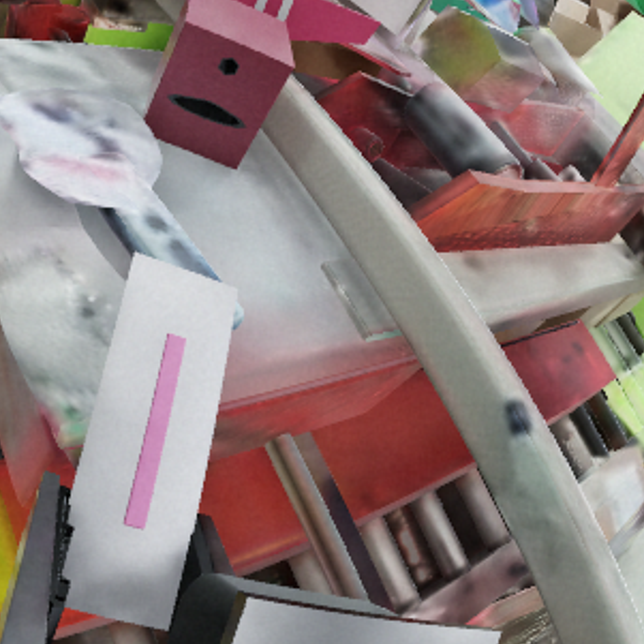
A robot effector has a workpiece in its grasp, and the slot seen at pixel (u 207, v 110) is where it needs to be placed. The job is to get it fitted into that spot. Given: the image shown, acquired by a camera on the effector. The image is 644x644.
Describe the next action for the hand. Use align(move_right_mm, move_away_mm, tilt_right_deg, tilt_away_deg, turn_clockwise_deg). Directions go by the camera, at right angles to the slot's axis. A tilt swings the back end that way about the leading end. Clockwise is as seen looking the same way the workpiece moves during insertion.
align(1.2, 14.6, 4, -14, 0)

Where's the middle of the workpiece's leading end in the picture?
(187, 270)

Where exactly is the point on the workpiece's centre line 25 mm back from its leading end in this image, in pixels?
(169, 354)

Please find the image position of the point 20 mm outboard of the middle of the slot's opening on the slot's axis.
(205, 134)

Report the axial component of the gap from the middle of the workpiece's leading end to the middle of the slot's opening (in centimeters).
11.35 cm

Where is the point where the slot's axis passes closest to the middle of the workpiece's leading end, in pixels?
(187, 307)

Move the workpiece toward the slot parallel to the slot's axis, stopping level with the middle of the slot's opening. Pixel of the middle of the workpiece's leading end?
(207, 79)

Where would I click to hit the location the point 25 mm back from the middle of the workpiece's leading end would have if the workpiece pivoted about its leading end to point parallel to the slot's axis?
(178, 342)
